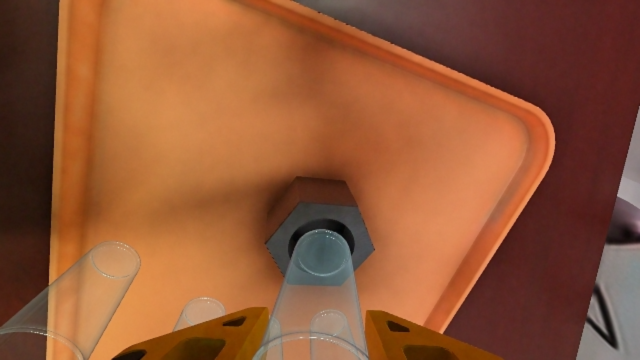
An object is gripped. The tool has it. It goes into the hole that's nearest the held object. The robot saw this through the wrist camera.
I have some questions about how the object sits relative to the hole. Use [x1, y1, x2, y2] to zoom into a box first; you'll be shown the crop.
[140, 100, 400, 360]
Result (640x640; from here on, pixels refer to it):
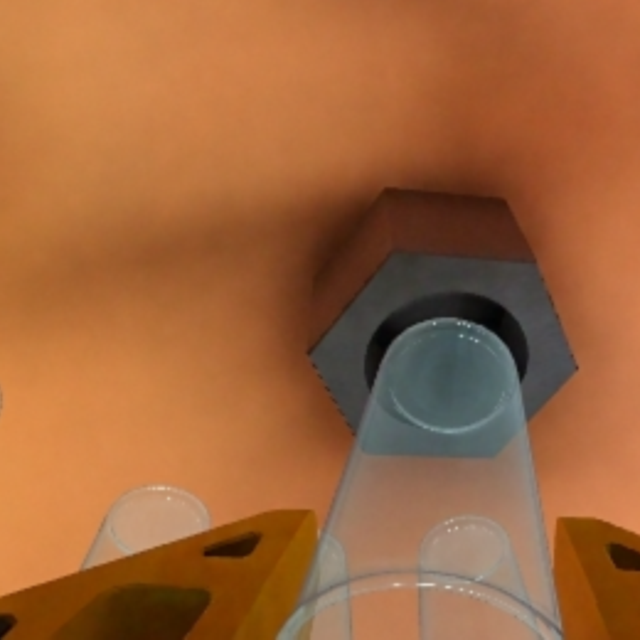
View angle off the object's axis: 35 degrees
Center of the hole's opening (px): (447, 363)

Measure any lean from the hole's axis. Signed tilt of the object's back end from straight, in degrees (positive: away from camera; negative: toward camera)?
-4°

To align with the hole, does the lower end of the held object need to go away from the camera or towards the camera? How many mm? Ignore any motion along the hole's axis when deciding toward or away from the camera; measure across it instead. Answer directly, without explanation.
0.1 mm towards
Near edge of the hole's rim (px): (432, 293)
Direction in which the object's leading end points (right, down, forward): [0.06, -0.35, 0.93]

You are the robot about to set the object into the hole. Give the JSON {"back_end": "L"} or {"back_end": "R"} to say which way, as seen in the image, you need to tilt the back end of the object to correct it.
{"back_end": "R"}
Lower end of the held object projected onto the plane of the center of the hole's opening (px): (446, 364)
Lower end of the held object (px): (448, 377)

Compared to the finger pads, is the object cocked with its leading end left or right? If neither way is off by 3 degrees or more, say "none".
none
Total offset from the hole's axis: 0.2 mm
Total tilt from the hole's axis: 10 degrees
